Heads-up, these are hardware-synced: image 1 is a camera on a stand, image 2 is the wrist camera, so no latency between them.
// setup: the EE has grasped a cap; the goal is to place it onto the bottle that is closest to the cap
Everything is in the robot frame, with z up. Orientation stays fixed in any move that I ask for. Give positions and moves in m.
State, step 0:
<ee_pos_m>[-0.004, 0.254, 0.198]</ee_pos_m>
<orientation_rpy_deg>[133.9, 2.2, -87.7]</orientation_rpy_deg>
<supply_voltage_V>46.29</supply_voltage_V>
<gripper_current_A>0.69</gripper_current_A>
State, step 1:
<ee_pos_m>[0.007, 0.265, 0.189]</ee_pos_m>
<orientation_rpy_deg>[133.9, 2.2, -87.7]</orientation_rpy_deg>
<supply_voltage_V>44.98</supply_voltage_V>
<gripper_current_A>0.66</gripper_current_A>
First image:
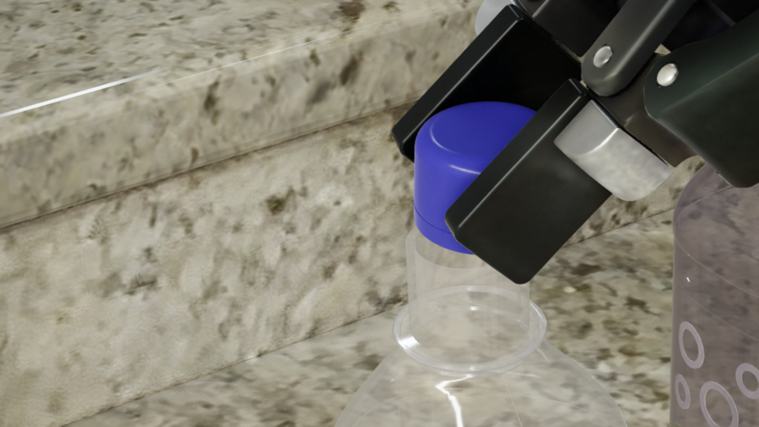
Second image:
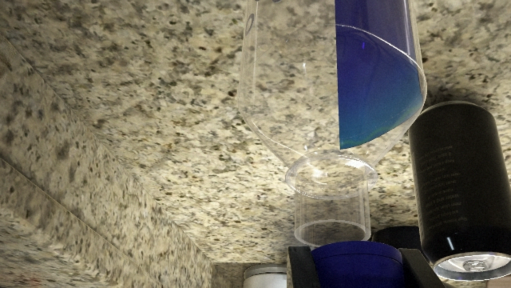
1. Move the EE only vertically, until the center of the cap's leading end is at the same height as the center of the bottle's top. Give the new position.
[0.007, 0.265, 0.181]
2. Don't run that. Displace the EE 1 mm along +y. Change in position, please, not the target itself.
[0.000, 0.001, 0.000]
